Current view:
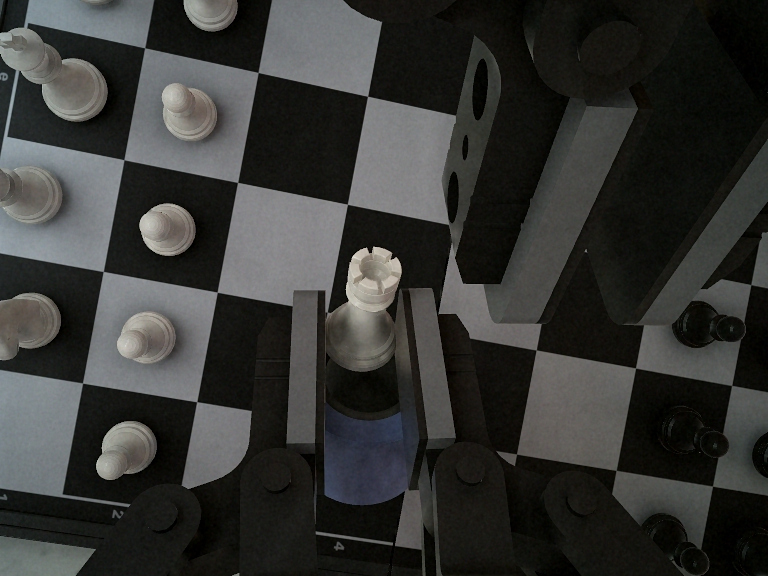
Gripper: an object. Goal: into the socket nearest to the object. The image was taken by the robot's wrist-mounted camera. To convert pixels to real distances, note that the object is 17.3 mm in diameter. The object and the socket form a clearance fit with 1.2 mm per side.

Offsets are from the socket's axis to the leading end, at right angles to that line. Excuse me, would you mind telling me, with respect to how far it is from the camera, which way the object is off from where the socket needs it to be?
Too far from the camera

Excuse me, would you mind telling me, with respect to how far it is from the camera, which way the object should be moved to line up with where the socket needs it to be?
Nearer the camera

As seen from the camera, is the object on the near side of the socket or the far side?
far

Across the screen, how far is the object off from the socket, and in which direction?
2.7 mm to the left

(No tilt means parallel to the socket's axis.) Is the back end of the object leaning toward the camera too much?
Yes

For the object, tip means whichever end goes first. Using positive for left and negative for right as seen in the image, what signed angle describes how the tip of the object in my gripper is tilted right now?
4.3°

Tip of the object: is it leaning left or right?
Left.
